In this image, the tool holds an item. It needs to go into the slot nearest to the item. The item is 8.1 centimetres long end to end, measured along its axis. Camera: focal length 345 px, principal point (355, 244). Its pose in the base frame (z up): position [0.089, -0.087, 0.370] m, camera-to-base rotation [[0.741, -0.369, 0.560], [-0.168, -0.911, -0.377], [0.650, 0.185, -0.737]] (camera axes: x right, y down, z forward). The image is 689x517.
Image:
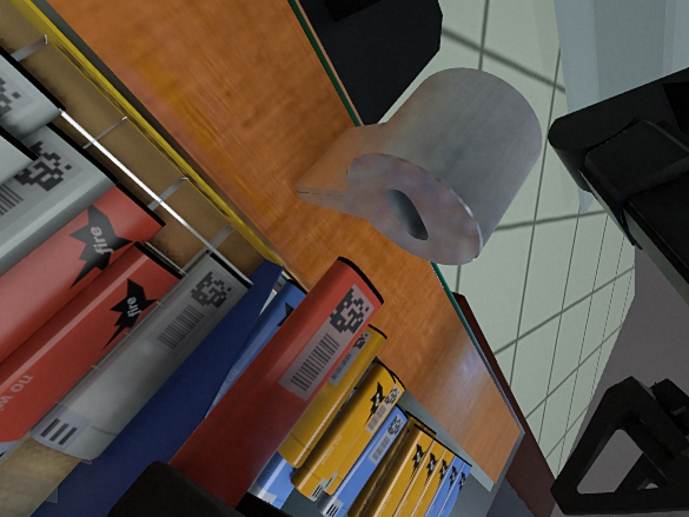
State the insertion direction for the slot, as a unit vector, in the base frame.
[0.89, 0.45, 0.00]
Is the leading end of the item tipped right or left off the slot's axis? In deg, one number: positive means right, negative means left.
1
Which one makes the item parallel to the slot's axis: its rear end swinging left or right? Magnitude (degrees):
right, 1 deg
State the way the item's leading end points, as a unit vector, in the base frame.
[0.89, 0.45, 0.03]
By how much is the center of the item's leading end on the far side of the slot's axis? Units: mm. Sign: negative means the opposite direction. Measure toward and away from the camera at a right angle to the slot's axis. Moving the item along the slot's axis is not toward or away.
-0.6
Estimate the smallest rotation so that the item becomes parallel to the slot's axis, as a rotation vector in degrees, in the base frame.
[-1, 1, 0]
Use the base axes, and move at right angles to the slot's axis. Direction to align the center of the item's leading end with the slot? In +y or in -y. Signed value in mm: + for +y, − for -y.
0.2
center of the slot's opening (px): (407, 216)
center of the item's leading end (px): (362, 280)
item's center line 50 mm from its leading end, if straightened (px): (257, 419)
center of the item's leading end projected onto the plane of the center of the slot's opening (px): (409, 216)
